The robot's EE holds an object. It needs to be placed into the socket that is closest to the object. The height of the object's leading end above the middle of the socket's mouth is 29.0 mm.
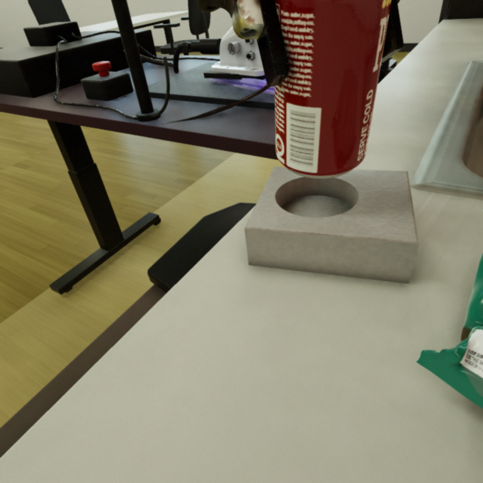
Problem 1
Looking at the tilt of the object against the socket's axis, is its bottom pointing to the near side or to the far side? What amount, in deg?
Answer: far side, 5 degrees

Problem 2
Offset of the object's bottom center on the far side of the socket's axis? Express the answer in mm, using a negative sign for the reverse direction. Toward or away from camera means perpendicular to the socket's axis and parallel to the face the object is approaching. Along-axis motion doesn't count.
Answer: -4

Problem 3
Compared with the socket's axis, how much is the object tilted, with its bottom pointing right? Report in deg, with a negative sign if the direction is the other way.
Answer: -2

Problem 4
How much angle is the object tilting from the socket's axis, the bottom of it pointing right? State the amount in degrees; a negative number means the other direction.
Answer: -2

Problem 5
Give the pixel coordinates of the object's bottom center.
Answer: [319, 159]

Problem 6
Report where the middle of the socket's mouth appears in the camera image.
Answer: [316, 194]

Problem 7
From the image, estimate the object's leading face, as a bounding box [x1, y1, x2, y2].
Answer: [281, 142, 358, 179]

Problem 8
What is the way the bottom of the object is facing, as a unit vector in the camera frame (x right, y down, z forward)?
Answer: [0.08, 0.74, 0.67]

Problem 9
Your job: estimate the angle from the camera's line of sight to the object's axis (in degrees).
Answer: 61 degrees

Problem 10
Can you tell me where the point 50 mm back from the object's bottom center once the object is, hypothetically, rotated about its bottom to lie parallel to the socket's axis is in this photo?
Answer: [322, 78]

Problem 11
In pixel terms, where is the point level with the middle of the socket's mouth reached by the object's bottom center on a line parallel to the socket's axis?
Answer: [318, 197]
